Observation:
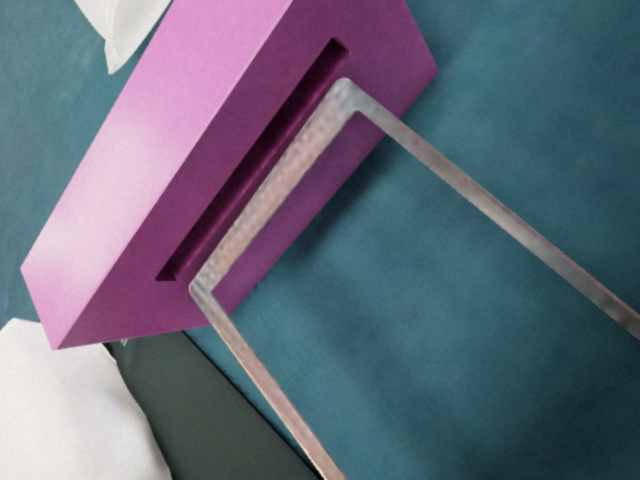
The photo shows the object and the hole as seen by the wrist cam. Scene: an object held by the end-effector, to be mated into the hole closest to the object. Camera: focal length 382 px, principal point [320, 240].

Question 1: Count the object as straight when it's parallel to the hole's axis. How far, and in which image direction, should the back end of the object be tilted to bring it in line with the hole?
3.6° to the left
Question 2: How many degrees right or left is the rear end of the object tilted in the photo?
3.6° right.
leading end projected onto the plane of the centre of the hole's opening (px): [255, 188]
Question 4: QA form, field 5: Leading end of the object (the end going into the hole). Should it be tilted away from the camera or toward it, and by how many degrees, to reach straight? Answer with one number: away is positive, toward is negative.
3.1°
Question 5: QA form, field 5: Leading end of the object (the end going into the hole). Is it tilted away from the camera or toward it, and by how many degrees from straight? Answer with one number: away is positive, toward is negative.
-3.1°
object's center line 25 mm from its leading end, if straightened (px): [307, 252]
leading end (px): [258, 193]
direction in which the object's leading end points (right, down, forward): [-0.65, -0.67, 0.34]
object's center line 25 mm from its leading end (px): [312, 249]
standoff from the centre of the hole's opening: 1.9 mm
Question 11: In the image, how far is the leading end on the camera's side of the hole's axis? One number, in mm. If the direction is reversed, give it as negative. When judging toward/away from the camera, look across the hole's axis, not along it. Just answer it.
-8.1
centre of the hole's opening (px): [243, 176]
